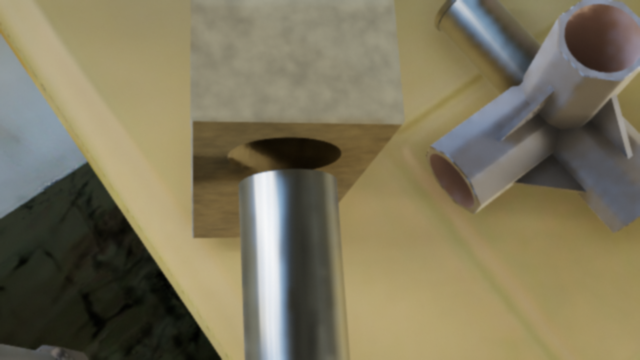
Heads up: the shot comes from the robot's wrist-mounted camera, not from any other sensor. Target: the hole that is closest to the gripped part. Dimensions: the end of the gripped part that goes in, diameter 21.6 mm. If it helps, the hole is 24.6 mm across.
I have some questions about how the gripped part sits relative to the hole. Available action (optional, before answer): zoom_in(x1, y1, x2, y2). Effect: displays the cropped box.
zoom_in(140, 20, 480, 360)
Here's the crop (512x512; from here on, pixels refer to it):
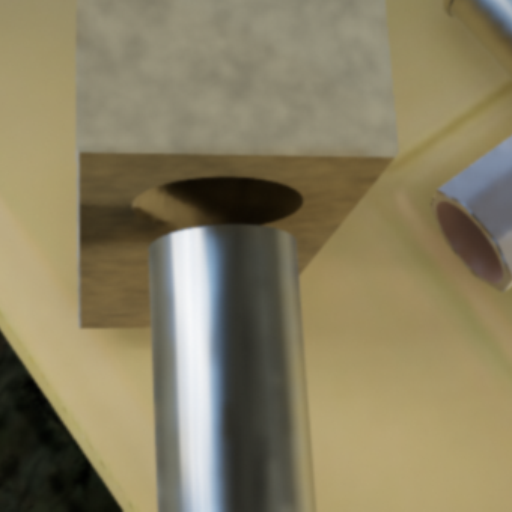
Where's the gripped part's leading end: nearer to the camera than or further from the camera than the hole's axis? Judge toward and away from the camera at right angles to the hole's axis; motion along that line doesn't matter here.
Further
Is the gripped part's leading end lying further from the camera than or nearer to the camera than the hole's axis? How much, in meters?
0.0037 m further
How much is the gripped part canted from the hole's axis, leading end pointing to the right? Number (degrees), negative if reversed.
-1
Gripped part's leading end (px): (222, 244)
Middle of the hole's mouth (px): (217, 205)
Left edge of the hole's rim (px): (131, 208)
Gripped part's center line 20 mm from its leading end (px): (230, 380)
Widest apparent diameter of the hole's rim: 171 px
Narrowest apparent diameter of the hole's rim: 53 px
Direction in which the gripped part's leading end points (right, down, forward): [-0.07, -0.96, 0.27]
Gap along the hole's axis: 0.0048 m
